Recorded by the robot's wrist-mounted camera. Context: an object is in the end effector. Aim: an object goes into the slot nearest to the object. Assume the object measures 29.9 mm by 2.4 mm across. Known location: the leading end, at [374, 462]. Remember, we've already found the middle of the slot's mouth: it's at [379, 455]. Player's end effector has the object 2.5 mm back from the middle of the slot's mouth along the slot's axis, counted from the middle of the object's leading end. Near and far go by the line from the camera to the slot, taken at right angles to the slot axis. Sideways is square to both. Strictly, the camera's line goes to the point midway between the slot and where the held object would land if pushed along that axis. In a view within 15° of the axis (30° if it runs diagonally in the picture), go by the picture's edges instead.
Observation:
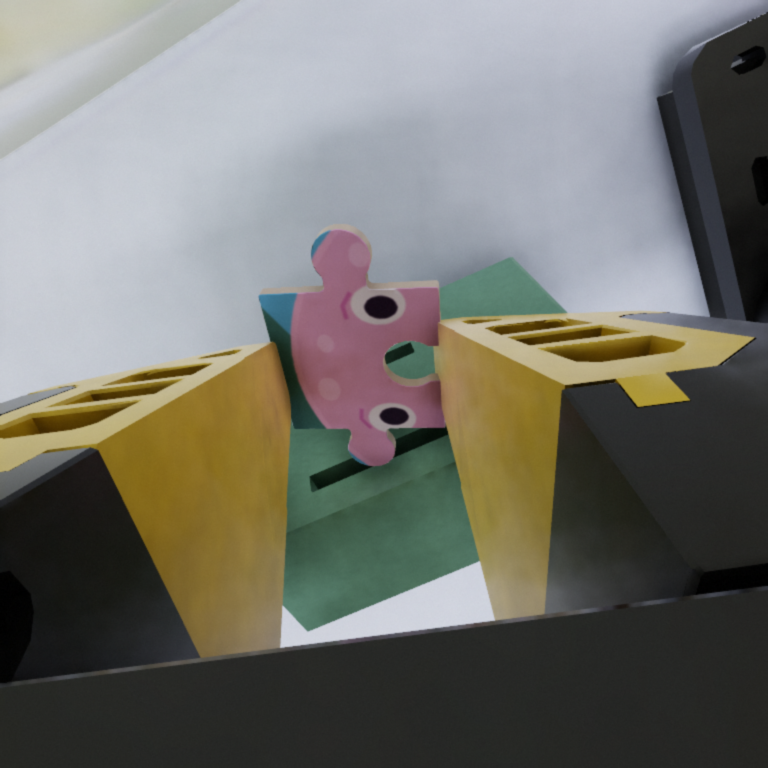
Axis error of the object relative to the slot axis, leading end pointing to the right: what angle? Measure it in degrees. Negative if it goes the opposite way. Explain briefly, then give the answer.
Leading end at [374, 462]
50 mm back along its center line: [337, 231]
If it were straight, that would be at [256, 254]
The difference has a component of 81.4 px to the right
At about 6.51 px/mm, that's 81.4 / 6.51 = 12.5 mm
Its back end leans asin(12.5 / 50) = 14° that way, so its leading end points to the left
Answer: -14
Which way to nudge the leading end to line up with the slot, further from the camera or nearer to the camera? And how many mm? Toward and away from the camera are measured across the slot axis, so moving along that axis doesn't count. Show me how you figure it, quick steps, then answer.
Leading end at [374, 462], slot at [379, 455]
Gap along the axis ≈ 2.5 mm
Pushed straight in, it lands at [378, 470]
Its miss has a component of 13.3 px nearer to the camera
Scale that way ≈ 3.25 px/mm
Offset = 13.3 / 3.25 = 4.1 mm
Answer: further, 4.1 mm
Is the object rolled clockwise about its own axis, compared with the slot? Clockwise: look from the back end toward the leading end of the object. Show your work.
Across its leading end, its midline runs from [358, 462] to [391, 462]
Matched to the slot, that would run from [358, 466] to [390, 459]
So it's rolled about 17° clockwise
Answer: yes
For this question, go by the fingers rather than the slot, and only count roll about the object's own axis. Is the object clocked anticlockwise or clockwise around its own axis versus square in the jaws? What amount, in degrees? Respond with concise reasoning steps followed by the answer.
Across its leading end, its midline runs from [358, 462] to [391, 462]
Square in the fingers, that would run from [358, 465] to [391, 460]
So it's rolled about 10° clockwise
Answer: clockwise, 10°
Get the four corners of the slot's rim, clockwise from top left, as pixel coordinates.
[309, 476], [445, 418], [452, 432], [311, 492]
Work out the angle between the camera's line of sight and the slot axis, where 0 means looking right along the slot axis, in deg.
48°
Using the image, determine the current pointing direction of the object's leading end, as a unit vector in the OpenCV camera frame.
[0.10, 0.79, 0.60]
